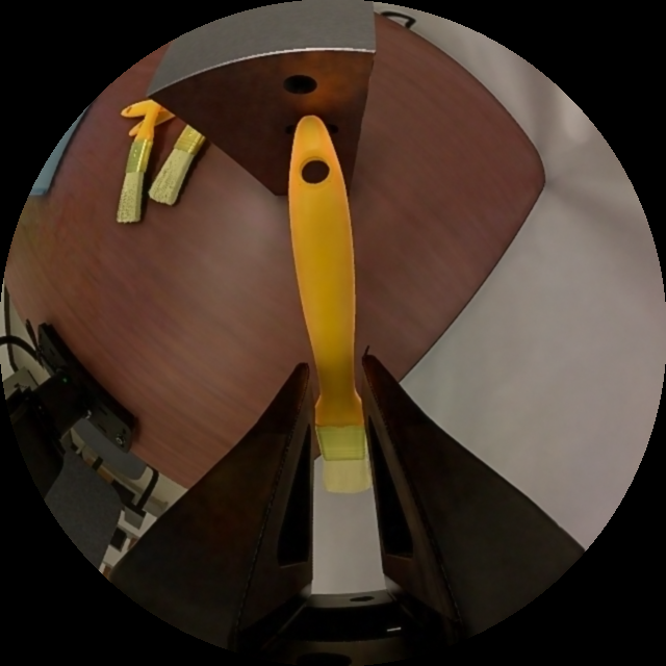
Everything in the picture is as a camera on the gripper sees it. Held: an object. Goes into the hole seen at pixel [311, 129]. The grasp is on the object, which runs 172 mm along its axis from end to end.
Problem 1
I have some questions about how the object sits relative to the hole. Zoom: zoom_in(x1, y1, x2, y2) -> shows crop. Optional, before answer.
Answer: zoom_in(200, 70, 490, 360)
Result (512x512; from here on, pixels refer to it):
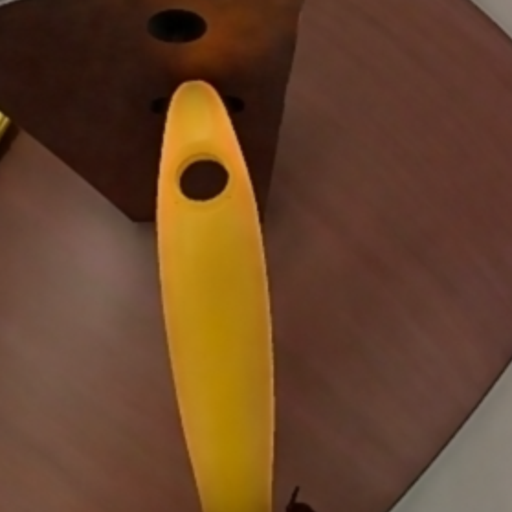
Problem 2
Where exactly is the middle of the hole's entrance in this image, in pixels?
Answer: (196, 105)
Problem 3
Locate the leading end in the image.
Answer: (193, 82)
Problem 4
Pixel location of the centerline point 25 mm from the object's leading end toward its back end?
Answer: (208, 226)
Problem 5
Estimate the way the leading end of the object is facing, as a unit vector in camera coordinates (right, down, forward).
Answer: [-0.09, -0.88, -0.46]
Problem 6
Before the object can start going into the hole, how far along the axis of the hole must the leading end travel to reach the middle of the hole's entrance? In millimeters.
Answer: 1.8 mm
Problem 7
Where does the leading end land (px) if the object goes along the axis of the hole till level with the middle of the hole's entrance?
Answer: (194, 74)
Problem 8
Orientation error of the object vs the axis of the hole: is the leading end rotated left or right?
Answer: left
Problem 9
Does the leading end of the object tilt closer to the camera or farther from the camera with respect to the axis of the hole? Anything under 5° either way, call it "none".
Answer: closer
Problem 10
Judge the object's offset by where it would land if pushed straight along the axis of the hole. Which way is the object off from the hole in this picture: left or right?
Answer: left
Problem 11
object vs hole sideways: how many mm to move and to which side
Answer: 0.8 mm, right
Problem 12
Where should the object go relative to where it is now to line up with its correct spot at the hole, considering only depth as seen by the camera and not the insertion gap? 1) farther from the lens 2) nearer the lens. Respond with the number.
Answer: 1
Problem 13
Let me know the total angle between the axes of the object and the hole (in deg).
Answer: 12
